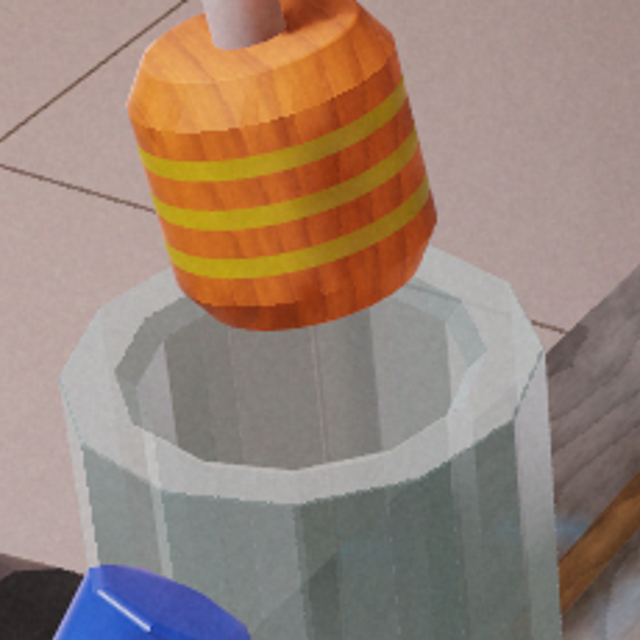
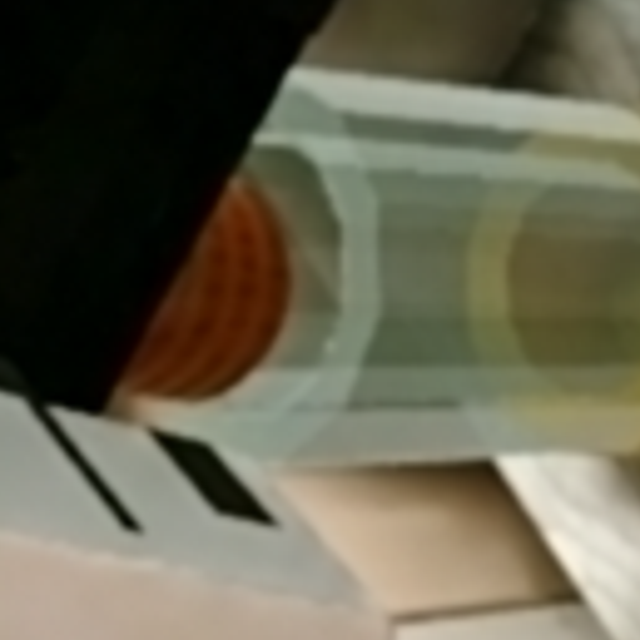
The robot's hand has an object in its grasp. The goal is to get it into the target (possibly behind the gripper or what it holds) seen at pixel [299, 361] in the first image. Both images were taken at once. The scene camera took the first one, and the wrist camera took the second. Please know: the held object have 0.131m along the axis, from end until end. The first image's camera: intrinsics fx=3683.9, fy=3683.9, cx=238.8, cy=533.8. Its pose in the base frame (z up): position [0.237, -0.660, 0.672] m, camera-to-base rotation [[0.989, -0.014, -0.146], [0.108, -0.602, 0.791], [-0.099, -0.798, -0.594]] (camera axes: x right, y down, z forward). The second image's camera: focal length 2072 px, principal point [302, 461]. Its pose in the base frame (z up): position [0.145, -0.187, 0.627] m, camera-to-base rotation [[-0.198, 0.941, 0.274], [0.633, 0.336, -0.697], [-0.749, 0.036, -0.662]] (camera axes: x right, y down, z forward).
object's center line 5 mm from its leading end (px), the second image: [189, 287]
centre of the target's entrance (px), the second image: [241, 270]
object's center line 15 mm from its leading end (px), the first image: [277, 140]
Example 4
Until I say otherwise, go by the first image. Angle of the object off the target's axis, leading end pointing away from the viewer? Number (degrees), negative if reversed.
-9
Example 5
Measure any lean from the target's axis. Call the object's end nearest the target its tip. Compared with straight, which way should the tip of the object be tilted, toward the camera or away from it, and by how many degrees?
Away from the camera, 9°
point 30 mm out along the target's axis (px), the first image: [270, 91]
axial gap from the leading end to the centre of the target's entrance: 6.4 mm
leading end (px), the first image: [315, 281]
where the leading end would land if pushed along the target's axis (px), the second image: [261, 294]
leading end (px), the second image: [218, 293]
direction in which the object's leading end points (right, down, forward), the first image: [0.25, 0.86, 0.45]
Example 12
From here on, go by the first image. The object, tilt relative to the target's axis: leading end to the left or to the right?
right
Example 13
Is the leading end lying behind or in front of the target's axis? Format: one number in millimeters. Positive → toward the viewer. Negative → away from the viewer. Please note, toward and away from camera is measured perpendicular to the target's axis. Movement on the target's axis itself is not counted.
-3.9
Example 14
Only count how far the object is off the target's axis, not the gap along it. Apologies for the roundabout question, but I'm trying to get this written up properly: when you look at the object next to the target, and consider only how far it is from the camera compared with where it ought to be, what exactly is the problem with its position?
It's too far from the camera
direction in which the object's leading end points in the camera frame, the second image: [0.61, 0.07, 0.79]
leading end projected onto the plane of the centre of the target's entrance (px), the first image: [320, 336]
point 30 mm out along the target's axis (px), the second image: [25, 263]
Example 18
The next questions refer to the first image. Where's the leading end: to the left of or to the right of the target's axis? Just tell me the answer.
right
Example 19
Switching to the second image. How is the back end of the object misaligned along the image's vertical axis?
Tilted up
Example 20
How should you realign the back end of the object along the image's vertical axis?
Tilt it down
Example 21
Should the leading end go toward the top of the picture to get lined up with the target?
yes
